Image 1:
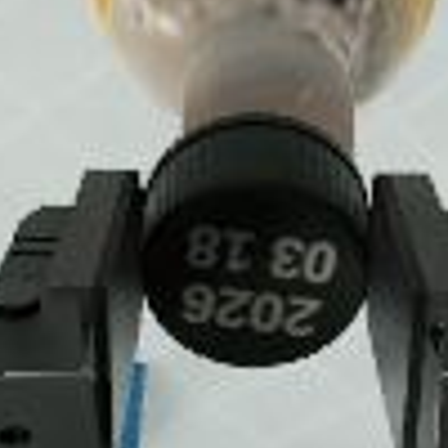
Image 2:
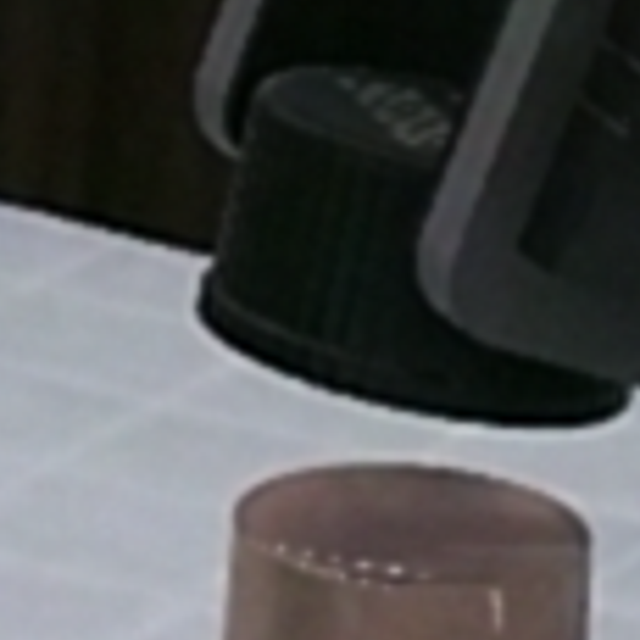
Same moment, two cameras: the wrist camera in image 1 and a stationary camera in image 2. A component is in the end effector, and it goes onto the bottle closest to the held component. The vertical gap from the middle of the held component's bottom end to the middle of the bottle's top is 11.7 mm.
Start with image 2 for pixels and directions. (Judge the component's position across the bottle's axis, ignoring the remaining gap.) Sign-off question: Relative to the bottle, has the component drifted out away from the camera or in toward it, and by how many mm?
Out away from the camera, 1.7 mm
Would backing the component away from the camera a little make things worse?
Yes
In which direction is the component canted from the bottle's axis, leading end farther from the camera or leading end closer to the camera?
Closer
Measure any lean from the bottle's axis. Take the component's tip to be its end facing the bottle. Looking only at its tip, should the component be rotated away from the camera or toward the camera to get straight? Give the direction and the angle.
Away from the camera, 5°
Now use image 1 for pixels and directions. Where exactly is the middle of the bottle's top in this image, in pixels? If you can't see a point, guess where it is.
(268, 157)
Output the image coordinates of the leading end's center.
(255, 211)
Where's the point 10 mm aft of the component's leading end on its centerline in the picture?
(255, 253)
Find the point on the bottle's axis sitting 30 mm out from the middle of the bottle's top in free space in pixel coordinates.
(273, 309)
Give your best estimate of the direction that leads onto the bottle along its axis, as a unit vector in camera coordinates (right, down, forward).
[-0.01, -0.55, 0.84]
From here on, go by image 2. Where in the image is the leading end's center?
(412, 357)
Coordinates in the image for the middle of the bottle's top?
(412, 525)
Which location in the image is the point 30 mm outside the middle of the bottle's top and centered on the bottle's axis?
(444, 109)
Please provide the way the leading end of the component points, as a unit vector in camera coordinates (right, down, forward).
[-0.21, 0.94, 0.26]
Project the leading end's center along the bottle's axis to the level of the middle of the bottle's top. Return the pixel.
(400, 516)
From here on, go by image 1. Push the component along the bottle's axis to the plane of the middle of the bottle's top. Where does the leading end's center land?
(254, 157)
